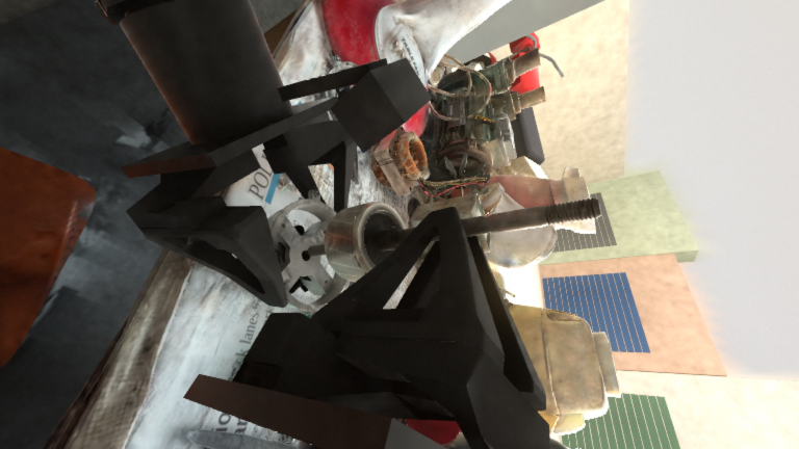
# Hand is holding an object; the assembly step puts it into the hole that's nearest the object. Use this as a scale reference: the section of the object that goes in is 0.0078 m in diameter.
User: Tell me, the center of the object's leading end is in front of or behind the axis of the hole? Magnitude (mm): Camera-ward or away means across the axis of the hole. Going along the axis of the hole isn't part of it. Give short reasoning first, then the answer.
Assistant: Leading end at [312, 250], hole at [306, 255]
Gap along the axis ≈ 11.6 mm
Pushed straight in, it lands at [301, 252]
Its miss has a component of 4.8 px toward the viewer
Scale that way ≈ 1.07 px/mm
Offset = 4.8 / 1.07 = 4.5 mm
Final answer: 4.5 mm in front
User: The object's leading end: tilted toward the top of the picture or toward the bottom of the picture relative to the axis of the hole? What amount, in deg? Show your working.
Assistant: Leading end at [312, 250]
50 mm back along its center line: [363, 243]
If it were straight, that would be at [370, 241]
The difference has a component of 1.1 px toward the bottom of the picture
At about 1.64 px/mm, that's 1.1 / 1.64 = 0.7 mm
Its tail end leans asin(0.7 / 50) = 1° that way, so its leading end points toward the top of the picture
Final answer: 1° up
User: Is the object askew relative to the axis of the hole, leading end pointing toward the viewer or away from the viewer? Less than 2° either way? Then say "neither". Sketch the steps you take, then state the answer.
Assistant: If it were straight, the object would be seen about 44° from end-on
It's seen about 36° from end-on
Its tail end leans 44 - 36 = 8° toward the viewer, so its leading end points away from the viewer
Final answer: away
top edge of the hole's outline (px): [305, 250]
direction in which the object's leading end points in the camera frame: [-0.78, 0.15, 0.60]
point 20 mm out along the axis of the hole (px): [326, 252]
